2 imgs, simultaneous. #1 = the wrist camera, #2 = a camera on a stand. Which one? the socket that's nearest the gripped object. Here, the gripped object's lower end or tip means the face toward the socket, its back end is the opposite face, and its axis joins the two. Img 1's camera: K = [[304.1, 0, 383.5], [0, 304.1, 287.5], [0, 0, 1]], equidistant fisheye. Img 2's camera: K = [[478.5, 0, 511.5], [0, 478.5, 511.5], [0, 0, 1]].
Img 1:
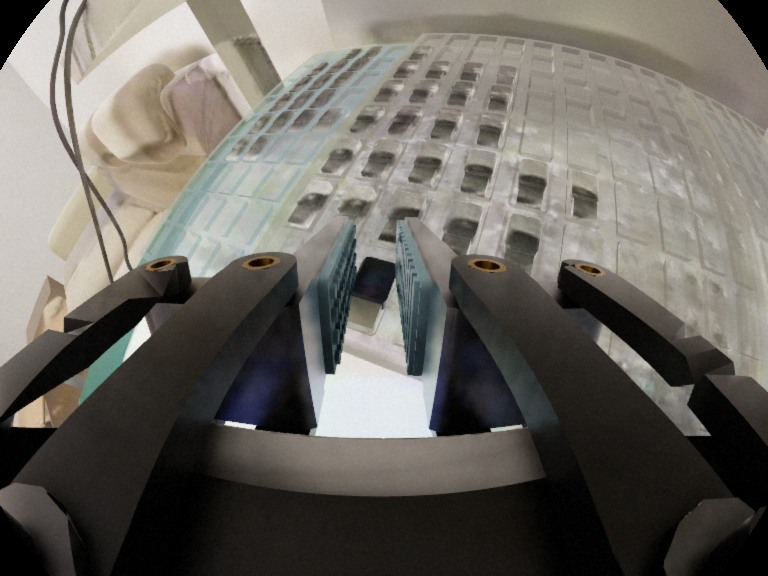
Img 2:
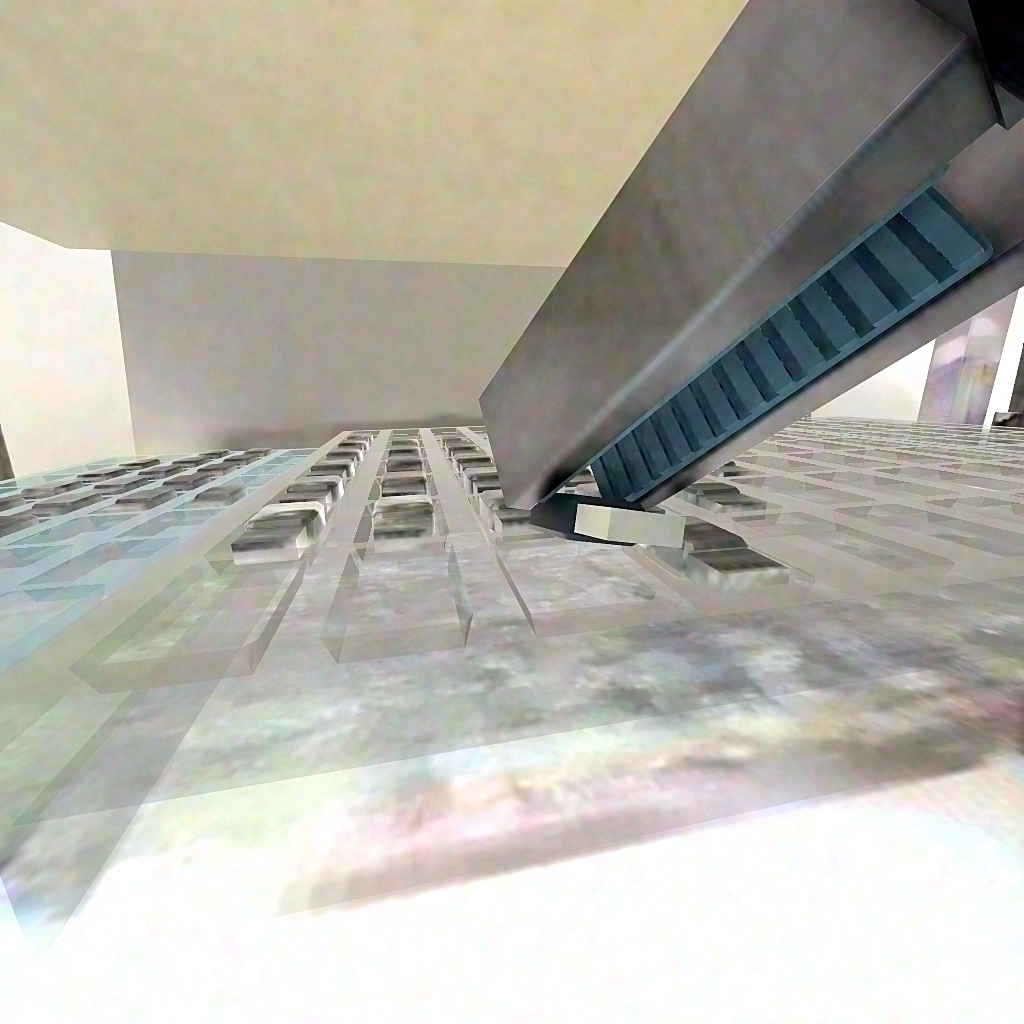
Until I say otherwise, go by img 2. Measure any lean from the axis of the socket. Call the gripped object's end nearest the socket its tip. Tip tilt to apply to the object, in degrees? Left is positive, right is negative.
-7°

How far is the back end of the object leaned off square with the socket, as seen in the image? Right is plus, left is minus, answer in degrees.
7°

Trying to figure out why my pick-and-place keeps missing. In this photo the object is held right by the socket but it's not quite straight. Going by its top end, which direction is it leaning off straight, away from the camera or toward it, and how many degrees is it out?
Away from the camera, 14°

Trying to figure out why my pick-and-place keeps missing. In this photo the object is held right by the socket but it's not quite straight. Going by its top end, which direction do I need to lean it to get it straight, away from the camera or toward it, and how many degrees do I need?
Toward the camera, 14°

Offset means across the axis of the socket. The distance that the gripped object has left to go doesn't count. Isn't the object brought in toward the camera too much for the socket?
Yes

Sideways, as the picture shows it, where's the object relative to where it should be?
Too far right
